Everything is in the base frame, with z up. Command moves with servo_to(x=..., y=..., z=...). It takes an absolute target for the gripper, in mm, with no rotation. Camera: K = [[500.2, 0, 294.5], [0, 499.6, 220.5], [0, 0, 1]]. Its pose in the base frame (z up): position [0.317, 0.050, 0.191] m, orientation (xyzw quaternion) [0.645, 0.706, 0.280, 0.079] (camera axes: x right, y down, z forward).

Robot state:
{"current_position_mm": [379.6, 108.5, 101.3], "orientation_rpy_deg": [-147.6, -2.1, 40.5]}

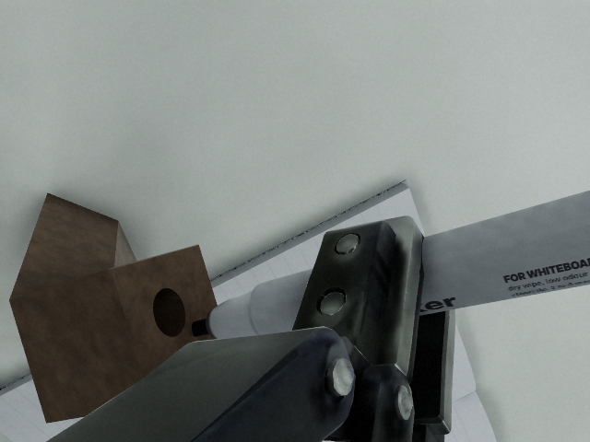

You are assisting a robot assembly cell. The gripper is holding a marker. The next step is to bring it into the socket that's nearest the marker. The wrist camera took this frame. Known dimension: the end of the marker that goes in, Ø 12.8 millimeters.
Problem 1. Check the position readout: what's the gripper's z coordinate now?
101.3 mm
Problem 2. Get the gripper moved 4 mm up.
servo_to(x=379.6, y=108.5, z=105.3)
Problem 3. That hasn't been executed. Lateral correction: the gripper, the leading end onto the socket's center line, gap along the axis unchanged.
servo_to(x=371.9, y=102.3, z=101.9)
